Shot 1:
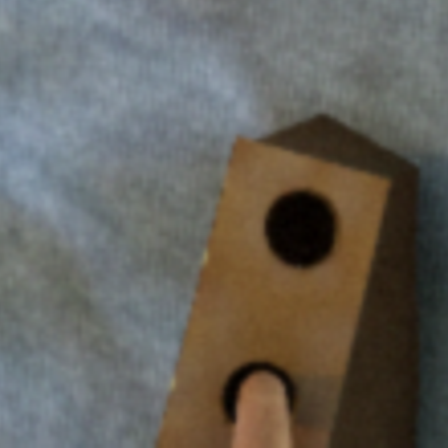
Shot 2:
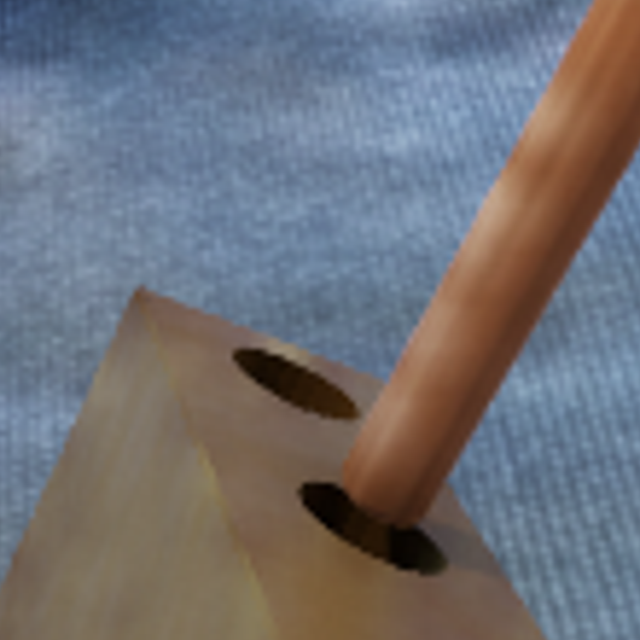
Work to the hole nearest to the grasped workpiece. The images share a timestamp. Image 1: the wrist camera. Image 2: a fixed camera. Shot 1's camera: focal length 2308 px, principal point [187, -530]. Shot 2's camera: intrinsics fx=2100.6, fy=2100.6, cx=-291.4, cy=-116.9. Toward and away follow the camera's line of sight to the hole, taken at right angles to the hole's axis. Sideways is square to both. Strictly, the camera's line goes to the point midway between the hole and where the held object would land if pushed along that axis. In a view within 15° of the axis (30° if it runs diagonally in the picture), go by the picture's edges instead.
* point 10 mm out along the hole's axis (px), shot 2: [439, 387]
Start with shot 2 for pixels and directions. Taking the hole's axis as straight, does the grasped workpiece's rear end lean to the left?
no
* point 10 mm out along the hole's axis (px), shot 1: [260, 408]
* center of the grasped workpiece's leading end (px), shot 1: [262, 395]
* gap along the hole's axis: 0.9 mm
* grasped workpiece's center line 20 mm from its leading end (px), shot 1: [262, 421]
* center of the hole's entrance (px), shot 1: [259, 403]
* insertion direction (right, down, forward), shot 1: [0.02, 0.32, 0.95]
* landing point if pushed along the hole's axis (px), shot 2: [368, 519]
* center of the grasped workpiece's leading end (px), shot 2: [374, 507]
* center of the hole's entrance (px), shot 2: [372, 526]
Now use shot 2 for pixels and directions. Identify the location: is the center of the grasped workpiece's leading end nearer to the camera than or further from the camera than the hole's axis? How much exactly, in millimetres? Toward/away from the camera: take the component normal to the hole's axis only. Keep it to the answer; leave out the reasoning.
1.0 mm further
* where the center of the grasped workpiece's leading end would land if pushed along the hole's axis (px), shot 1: [262, 394]
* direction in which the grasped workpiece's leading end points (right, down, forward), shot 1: [0.03, 0.24, 0.97]
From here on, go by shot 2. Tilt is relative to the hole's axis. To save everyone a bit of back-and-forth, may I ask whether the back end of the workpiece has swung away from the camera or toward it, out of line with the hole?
Toward
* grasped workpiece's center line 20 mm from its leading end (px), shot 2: [524, 239]
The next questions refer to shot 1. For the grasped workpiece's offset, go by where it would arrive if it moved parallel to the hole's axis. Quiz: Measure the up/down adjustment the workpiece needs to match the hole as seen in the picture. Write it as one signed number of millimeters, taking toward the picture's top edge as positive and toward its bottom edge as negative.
-1.0 mm
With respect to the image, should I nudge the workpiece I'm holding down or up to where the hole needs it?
down
